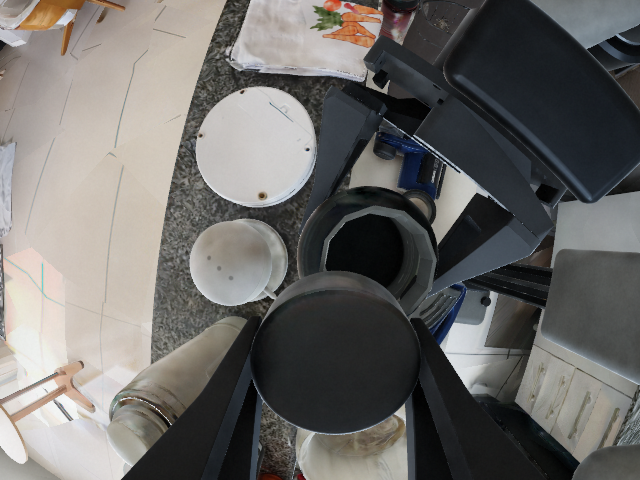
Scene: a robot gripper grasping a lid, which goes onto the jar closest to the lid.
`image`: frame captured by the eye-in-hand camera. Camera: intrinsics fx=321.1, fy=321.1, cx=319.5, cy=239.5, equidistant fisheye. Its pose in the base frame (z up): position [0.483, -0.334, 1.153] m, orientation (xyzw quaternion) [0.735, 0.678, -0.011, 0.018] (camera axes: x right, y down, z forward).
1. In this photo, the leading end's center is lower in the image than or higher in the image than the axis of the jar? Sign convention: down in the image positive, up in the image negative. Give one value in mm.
23.2

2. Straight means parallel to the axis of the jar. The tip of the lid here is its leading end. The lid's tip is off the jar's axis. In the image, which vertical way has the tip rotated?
Up

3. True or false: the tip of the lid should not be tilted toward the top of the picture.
True

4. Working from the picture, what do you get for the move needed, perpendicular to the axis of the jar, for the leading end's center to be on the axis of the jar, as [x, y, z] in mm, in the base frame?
[-22.0, 16.8, 0.0]

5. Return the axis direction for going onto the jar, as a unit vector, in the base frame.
[0.00, 0.00, -1.00]

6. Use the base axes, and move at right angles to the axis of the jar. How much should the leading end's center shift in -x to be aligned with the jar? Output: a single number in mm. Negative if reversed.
22.0

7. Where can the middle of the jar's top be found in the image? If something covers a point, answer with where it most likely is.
[379, 265]

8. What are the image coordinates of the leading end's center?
[335, 340]

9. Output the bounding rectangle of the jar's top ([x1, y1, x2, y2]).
[319, 206, 436, 323]

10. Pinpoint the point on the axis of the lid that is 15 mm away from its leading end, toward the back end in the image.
[336, 363]

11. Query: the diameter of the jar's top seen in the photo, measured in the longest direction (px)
118

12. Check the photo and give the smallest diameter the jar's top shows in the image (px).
114

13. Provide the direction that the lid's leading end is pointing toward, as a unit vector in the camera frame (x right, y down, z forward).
[0.02, -0.13, 0.99]

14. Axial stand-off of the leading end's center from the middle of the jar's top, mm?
Unclear from nearly end-on: about 6 to 18 mm. A side view would settle it.

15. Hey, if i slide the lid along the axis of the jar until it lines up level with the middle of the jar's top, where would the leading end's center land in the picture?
[335, 331]

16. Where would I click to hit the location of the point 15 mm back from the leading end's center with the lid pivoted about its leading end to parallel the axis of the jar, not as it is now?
[335, 357]

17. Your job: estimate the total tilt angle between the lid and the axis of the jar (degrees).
7
